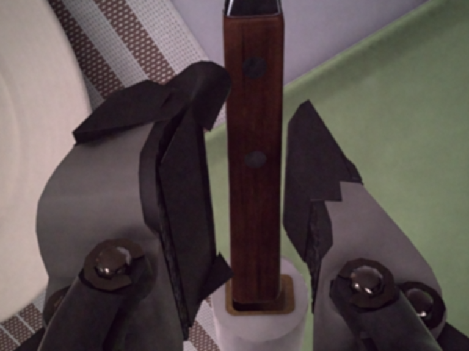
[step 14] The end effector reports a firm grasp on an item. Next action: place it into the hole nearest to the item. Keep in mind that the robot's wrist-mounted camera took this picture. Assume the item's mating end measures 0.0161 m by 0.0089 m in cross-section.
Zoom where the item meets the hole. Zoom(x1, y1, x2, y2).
zoom(160, 151, 360, 351)
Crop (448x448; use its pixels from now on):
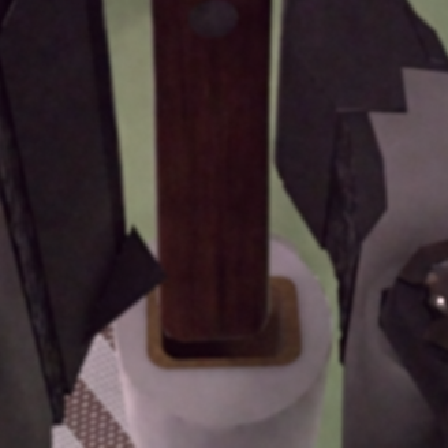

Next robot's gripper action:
Swing the item's rear end 8.3° to the near side, pivoting on its leading end. Twist it 2.8° clockwise, as seen from its rear end. Move the item 1.5 mm right and 8.1 mm to the far side. Then slide it straight in.
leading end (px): (213, 319)
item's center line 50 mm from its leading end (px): (210, 71)
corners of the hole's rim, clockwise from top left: (160, 287), (282, 283), (288, 357), (161, 360)
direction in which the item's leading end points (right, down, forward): [0.03, 0.74, 0.67]
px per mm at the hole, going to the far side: 5.6
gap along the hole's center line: 16.5 mm
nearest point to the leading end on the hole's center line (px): (222, 270)
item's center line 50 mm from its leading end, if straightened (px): (208, 117)
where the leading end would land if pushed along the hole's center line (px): (214, 368)
